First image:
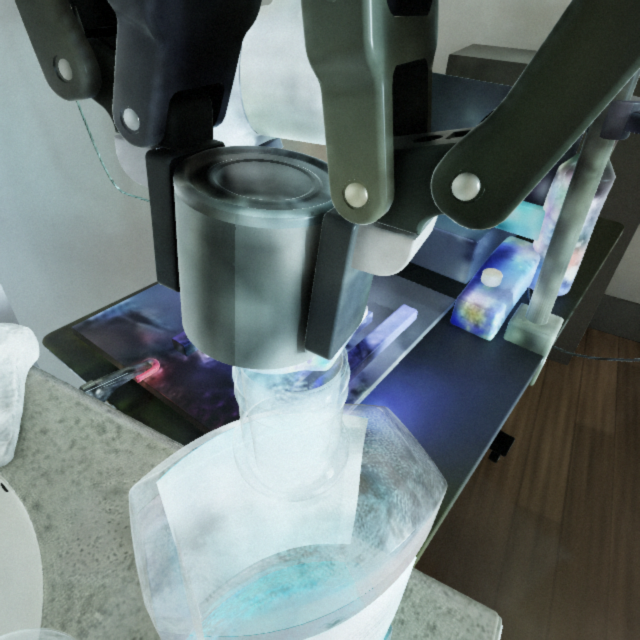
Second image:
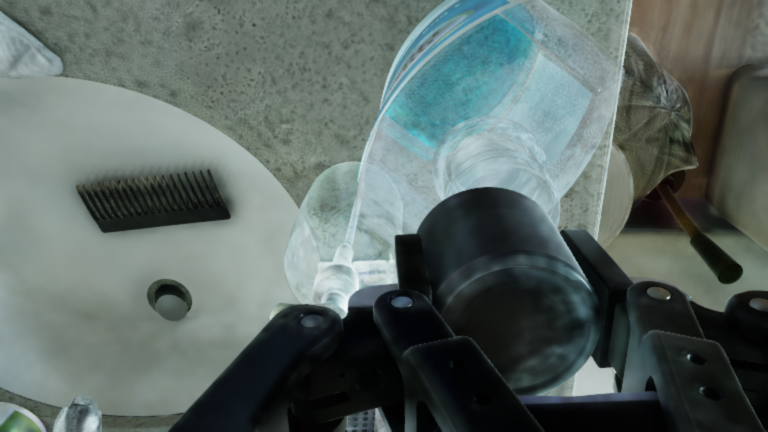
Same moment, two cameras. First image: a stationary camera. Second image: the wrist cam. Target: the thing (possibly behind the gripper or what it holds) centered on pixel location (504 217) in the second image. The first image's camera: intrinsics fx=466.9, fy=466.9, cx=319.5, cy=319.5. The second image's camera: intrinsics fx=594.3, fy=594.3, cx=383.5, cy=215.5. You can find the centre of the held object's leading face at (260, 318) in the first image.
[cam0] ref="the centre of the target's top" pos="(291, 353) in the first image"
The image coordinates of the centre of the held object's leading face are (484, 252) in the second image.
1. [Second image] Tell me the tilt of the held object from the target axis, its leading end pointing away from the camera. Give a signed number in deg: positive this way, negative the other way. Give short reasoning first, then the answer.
If it were straight, the held object would be seen about 28° from end-on
It's seen about 28° from end-on
Its tail end leans 28 - 28 = 0°
Final answer: 0
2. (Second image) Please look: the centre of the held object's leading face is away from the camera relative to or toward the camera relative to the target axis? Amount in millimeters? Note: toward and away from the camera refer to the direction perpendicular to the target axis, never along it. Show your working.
The second image: leading end at (484, 252), target at (504, 217)
The first image: leading end at (260, 318), target at (291, 353)
Let g be the gap along the axis, d the offset away from the second image's camera, and s the offset to the right in the second image
s ≈ -8.4 mm
In the second image it looks 8.0 mm out along the axis: 0.43 g + 0.9 d + 0.05 s = 8.0
In the first image it looks 10.1 mm out along the axis: 0.74 g - 0.65 d - 0.16 s = 10.1
Solving: g = 14.1 mm, d = 2.6 mm
Final answer: away, 2.6 mm
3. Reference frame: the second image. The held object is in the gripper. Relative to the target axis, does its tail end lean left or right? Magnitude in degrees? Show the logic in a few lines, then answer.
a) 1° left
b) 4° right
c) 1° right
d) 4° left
Leading end at (484, 252)
30 mm back along its center line: (505, 305)
If it were straight, that would be at (497, 308)
The difference has a component of 8.2 px right
At about 4.06 px/mm, that's 8.2 / 4.06 = 2.0 mm
Its tail end leans asin(2.0 / 30) = 4° that way, so its leading end points left
Final answer: b
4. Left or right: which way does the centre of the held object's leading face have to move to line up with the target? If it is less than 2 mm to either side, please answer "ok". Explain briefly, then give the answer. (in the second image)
Leading end at (484, 252), target at (504, 217)
Gap along the axis ≈ 14.1 mm
Pushed straight on, it lands at (480, 231)
Its miss has a component of 27.2 px left
Scale that way ≈ 3.22 px/mm
Offset = 27.2 / 3.22 = 8.4 mm
Final answer: right
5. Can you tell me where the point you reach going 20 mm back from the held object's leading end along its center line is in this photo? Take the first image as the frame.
(262, 257)
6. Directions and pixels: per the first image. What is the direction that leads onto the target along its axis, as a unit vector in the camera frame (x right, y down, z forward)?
[-0.04, 0.79, 0.62]
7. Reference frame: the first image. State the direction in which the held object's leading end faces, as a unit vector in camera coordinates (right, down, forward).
[-0.11, 0.78, 0.62]
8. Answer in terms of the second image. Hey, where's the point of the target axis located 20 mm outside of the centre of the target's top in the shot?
(513, 246)
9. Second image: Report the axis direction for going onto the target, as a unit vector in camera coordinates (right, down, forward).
[0.05, -0.41, 0.91]
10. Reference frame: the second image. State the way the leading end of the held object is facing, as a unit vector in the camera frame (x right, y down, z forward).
[-0.01, -0.38, 0.92]
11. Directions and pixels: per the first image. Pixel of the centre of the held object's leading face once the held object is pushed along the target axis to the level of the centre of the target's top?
(262, 354)
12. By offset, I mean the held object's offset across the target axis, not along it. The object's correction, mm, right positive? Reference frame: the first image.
8.8 mm
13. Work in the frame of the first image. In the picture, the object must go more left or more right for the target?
More right
